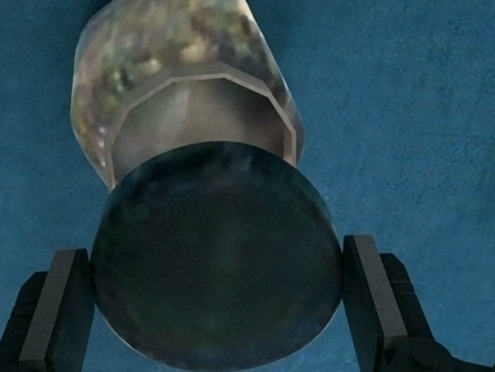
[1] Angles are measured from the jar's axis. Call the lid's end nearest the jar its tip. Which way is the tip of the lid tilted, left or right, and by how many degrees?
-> Right, 8 degrees

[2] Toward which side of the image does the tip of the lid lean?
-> Right

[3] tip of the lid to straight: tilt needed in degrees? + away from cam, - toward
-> +2°

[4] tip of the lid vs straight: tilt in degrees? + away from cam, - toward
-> -2°

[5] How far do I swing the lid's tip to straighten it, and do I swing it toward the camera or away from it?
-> 2°, away from the camera

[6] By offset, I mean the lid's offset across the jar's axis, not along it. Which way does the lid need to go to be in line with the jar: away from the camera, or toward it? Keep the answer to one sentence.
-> It needs to go toward the camera.
